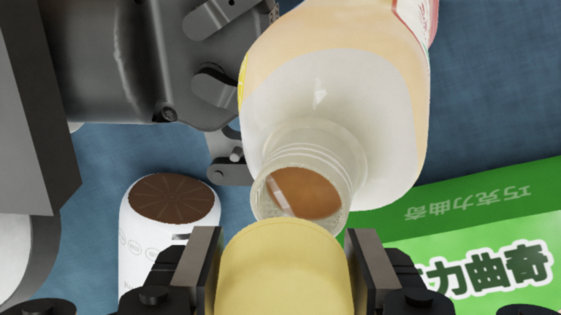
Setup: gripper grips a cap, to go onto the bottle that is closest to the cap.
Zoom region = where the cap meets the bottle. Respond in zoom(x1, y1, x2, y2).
zoom(100, 55, 360, 315)
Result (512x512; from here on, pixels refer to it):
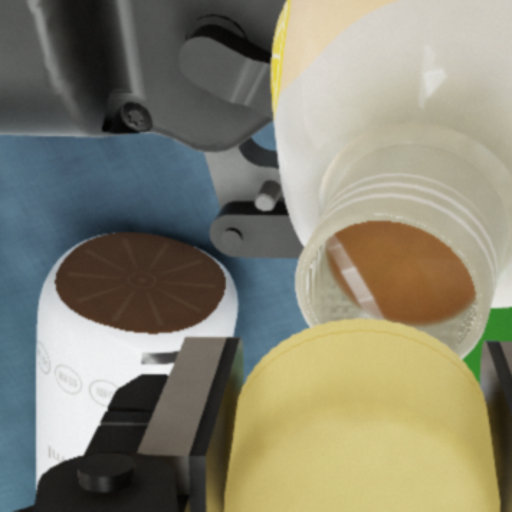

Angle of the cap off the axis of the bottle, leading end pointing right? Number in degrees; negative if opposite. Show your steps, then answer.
Leading end at [361, 426]
10 mm back along its center line: [361, 477]
If it were straight, that would be at [341, 481]
The difference has a component of 17.2 px right
At about 8.77 px/mm, that's 17.2 / 8.77 = 2.0 mm
Its rear end leans asin(2.0 / 10) = 12° that way, so its leading end points left
=> -12

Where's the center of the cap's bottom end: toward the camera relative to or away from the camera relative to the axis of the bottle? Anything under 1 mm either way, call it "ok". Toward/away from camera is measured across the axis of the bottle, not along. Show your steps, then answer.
Leading end at [361, 426], bottle at [390, 297]
Gap along the axis ≈ 17.4 mm
Pushed straight on, it lands at [390, 343]
Its miss has a component of 43.8 px away from the camera
Scale that way ≈ 6.11 px/mm
Offset = 43.8 / 6.11 = 7.2 mm
=> away

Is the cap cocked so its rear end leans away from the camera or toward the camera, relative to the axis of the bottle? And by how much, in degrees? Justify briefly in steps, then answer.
Leading end at [361, 426]
10 mm back along its center line: [361, 477]
If it were straight, that would be at [341, 481]
The difference has a component of 9.0 px toward the camera
At about 6.43 px/mm, that's 9.0 / 6.43 = 1.4 mm
Its rear end leans asin(1.4 / 10) = 8° that way, so its leading end points away from the camera
=> toward, 8°

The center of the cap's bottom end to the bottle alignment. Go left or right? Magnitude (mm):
left, 2.1 mm

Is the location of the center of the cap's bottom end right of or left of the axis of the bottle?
right
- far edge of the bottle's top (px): [363, 370]
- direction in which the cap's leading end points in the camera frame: [0.00, -0.42, 0.91]
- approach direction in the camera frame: [0.23, -0.48, 0.84]
